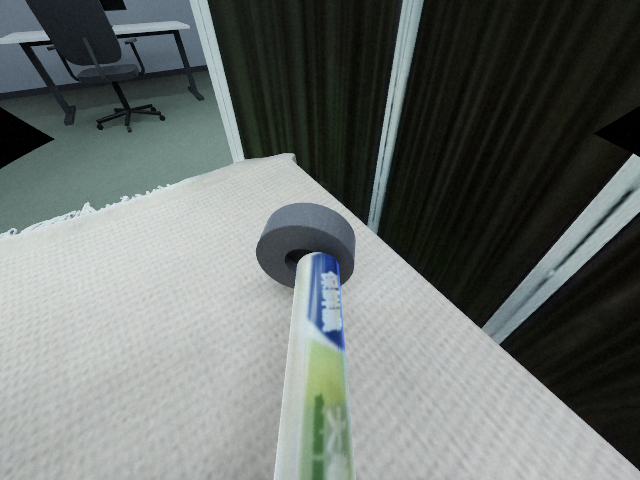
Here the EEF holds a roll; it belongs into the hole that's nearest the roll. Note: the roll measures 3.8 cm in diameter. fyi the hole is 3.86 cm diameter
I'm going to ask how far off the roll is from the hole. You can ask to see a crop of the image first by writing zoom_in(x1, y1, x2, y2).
zoom_in(180, 190, 450, 460)
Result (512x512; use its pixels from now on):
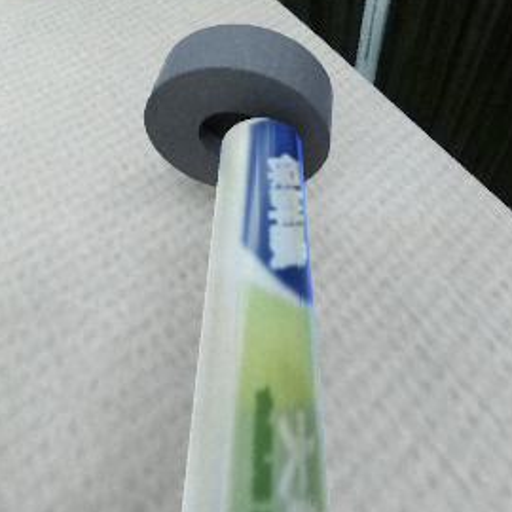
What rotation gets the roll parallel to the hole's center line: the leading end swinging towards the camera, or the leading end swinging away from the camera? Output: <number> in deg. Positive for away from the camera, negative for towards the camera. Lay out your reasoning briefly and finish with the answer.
If it were straight, the roll would be seen about 51° from end-on
It's seen about 43° from end-on
Its tail end leans 51 - 43 = 8° towards the camera, so its leading end points away from the camera
Answer: -8
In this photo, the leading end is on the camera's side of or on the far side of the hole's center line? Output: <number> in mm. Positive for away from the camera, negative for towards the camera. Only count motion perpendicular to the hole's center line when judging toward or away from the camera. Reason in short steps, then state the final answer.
Leading end at [261, 146], hole at [235, 138]
Gap along the axis ≈ 9.1 mm
Pushed straight in, it lands at [264, 132]
Its miss has a component of 11.9 px towards the camera
Scale that way ≈ 1.3 px/mm
Offset = 11.9 / 1.3 = 9.2 mm
Answer: -9.2
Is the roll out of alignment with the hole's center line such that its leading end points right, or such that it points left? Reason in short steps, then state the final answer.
Leading end at [261, 146]
50 mm back along its center line: [260, 231]
If it were straight, that would be at [244, 240]
The difference has a component of 13.4 px right
At about 2.47 px/mm, that's 13.4 / 2.47 = 5.4 mm
Its tail end leans asin(5.4 / 50) = 6° that way, so its leading end points left
Answer: Left
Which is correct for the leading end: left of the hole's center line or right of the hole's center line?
Right
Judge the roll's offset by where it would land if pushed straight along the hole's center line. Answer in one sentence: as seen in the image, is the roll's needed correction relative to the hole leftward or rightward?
Its needed correction is leftward.
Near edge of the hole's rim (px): [240, 113]
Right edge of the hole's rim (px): [273, 146]
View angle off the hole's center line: 50 deg
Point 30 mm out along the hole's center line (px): [224, 187]
